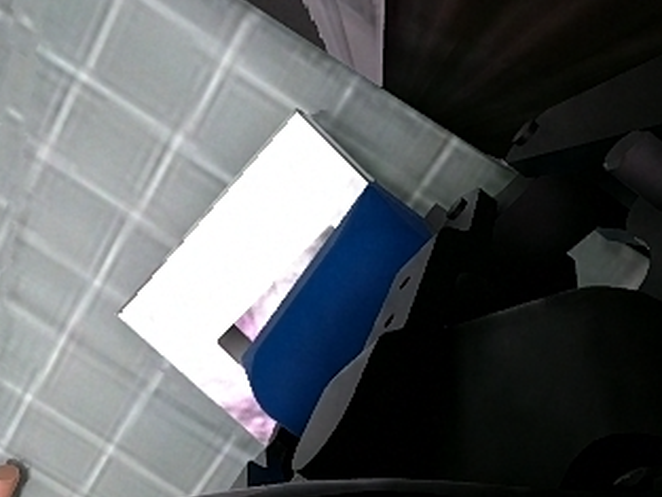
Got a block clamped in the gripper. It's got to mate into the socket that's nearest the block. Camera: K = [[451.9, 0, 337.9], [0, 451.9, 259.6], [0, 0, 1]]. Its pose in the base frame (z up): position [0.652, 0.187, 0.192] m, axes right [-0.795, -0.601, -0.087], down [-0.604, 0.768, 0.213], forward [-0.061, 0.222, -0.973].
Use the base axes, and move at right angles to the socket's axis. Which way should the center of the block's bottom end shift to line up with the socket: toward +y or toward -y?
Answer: +y

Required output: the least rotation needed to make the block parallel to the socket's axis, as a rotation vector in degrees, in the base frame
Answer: [0, 0, 0]

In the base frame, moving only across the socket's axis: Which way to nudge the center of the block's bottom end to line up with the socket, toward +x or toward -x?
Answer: +x

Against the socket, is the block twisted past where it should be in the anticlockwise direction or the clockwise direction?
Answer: anticlockwise

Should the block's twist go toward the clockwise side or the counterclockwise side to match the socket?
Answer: clockwise

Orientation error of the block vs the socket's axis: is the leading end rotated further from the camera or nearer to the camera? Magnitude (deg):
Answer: Further, 0.2 degrees

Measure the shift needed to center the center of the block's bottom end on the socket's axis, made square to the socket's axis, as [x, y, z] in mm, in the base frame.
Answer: [5.5, 26.8, 0.0]

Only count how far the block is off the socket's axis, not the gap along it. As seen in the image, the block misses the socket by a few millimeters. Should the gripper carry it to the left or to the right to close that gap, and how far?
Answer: To the left, 18.7 mm

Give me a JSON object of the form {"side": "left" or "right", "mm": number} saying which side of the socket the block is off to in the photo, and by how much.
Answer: {"side": "right", "mm": 18.7}

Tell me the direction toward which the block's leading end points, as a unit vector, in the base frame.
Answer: [0.00, 0.00, -1.00]

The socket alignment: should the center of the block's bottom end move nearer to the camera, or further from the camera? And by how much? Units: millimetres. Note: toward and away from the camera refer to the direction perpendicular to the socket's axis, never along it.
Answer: Further, 20.0 mm

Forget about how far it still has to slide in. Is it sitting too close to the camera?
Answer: Yes
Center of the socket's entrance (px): (333, 344)
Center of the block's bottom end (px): (389, 304)
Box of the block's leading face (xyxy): [267, 178, 518, 418]
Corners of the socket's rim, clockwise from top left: (330, 222), (458, 346), (336, 452), (214, 342)
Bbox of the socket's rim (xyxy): [214, 222, 458, 452]
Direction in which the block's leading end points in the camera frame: [0.09, -0.21, 0.97]
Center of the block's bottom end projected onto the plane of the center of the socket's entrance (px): (388, 300)
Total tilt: 0.2 degrees
